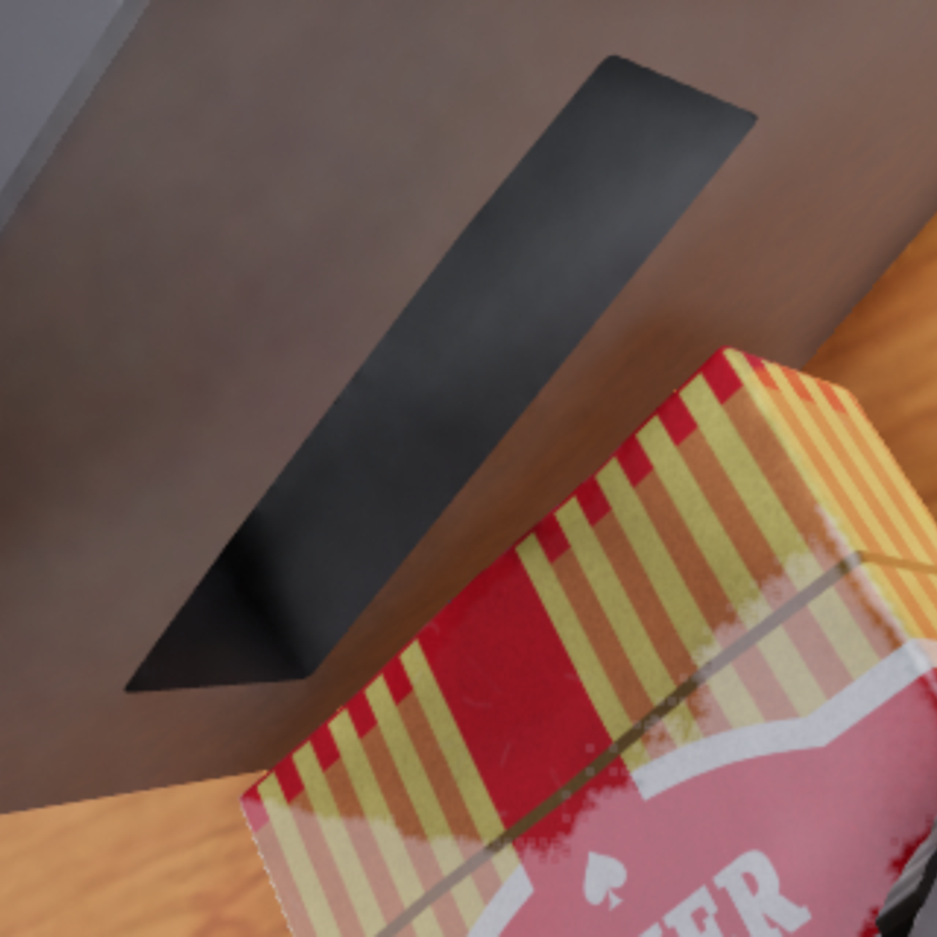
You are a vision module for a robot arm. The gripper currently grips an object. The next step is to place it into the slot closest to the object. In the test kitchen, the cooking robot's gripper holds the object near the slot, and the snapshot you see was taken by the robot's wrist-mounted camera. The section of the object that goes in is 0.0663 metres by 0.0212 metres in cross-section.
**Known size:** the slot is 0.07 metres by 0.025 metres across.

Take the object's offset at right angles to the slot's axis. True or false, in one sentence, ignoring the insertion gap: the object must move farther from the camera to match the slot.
False, it must not move farther from the camera.
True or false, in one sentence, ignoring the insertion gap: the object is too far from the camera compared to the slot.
True, it is too far from the camera.
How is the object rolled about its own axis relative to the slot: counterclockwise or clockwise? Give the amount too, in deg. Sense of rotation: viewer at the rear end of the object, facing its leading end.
Clockwise, 1°
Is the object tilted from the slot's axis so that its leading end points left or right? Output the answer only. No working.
Right
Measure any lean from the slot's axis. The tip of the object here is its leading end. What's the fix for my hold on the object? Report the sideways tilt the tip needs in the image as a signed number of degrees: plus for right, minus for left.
-10°
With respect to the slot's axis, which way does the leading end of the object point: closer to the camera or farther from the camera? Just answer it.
Farther
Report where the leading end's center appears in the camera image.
(531, 595)
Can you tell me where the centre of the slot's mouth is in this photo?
(434, 408)
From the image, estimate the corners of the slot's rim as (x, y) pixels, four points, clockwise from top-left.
(602, 46), (760, 117), (310, 677), (108, 698)
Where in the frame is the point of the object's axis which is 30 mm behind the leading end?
(681, 880)
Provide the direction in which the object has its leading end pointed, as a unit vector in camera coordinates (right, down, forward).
[-0.47, -0.77, 0.44]
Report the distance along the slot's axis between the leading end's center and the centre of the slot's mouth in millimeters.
12 mm
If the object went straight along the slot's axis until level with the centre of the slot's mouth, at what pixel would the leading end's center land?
(458, 504)
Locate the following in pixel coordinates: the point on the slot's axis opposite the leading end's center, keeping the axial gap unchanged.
(514, 505)
